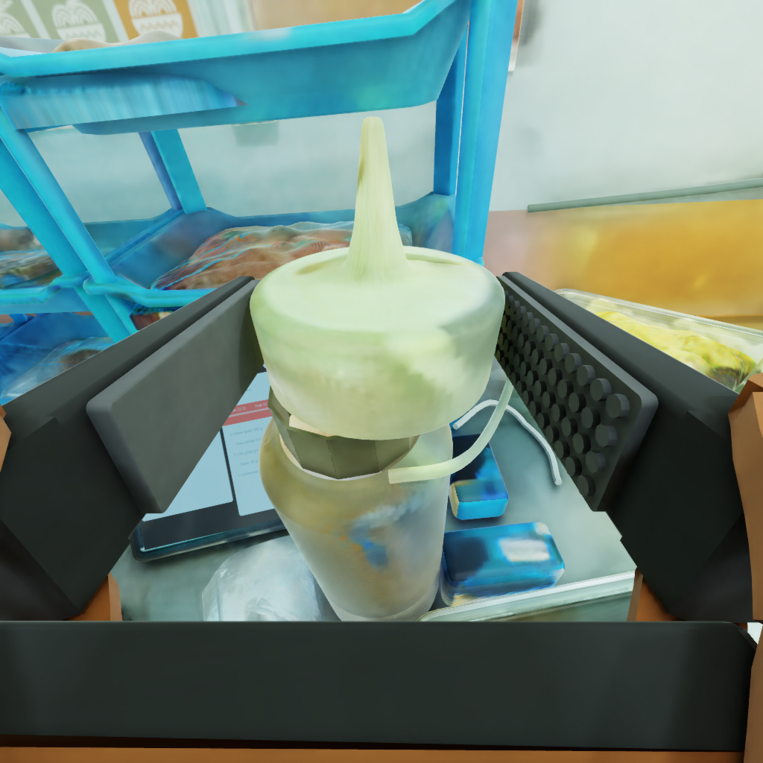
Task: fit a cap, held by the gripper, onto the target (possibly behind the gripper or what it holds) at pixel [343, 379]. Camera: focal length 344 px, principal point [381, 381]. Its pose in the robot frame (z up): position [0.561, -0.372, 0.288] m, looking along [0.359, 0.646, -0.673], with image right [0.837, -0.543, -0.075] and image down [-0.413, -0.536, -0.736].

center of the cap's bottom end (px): [379, 362]
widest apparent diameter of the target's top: 153 px
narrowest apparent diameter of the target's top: 100 px
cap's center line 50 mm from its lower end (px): [374, 171]
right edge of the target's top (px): [418, 367]
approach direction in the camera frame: [0.07, 0.74, 0.67]
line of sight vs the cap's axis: 55°
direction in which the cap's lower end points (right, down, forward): [0.02, 0.79, 0.62]
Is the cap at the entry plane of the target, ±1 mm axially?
no
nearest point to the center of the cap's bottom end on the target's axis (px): [334, 334]
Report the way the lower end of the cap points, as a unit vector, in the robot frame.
[-0.09, -0.03, -1.00]
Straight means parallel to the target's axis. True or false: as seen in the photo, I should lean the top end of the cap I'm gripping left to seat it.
True
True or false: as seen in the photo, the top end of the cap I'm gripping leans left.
False
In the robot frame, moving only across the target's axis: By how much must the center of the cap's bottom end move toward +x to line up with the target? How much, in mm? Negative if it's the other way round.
-4
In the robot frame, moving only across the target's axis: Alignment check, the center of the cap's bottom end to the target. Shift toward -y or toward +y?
+y
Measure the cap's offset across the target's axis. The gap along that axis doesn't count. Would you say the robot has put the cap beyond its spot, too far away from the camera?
No
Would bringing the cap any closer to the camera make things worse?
Yes
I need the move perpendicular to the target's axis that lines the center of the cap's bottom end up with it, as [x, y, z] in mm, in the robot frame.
[-4.1, 21.9, 0.0]
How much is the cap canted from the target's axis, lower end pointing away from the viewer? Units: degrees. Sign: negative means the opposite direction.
-4
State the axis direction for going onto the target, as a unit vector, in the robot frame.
[0.00, 0.00, -1.00]
